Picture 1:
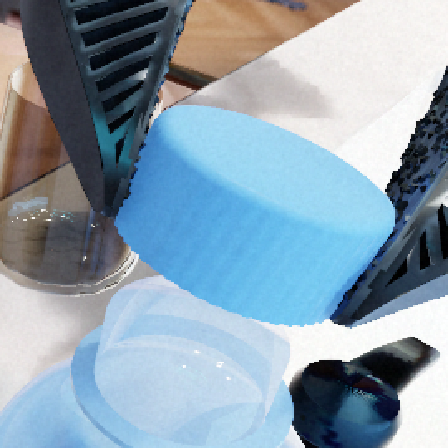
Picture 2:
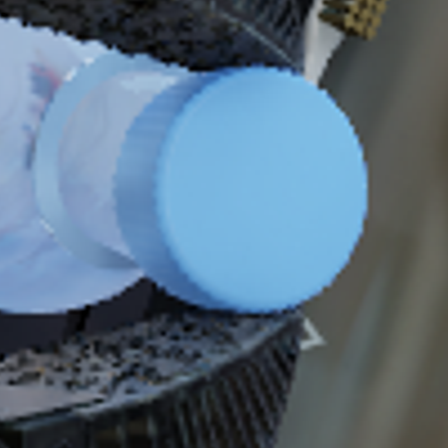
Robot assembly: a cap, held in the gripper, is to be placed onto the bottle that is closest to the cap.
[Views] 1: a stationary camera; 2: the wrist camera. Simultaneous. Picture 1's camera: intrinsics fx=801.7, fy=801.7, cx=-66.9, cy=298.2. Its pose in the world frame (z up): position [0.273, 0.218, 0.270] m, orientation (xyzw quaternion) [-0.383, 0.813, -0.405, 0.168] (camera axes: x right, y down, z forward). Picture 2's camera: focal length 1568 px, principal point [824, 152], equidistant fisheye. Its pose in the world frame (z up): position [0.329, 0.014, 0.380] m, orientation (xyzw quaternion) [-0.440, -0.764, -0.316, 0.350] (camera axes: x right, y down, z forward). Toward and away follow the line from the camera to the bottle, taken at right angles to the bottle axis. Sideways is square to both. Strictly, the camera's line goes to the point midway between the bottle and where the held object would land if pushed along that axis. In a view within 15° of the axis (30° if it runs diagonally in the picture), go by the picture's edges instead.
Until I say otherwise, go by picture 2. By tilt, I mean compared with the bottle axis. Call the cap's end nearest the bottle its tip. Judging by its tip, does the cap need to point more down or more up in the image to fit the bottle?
up
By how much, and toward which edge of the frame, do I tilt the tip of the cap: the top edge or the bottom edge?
8° toward the top edge
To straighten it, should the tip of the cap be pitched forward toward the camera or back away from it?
The tip should be pitched forward toward the camera.
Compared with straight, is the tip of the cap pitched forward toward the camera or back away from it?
The tip is pitched back away from the camera.
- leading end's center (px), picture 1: [222, 252]
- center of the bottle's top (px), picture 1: [196, 328]
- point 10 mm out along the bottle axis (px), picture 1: [214, 271]
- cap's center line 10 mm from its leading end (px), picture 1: [260, 185]
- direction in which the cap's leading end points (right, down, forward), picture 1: [-0.27, 0.79, 0.56]
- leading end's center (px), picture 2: [219, 189]
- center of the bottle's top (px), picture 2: [170, 173]
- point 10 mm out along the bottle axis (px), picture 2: [209, 187]
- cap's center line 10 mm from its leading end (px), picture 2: [253, 189]
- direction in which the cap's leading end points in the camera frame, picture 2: [-0.74, 0.02, 0.67]
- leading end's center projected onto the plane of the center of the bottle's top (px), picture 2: [168, 171]
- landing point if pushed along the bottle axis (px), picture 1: [198, 328]
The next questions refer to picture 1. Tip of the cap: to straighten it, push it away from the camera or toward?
Away
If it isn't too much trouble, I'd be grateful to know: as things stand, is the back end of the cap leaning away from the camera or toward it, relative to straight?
Away
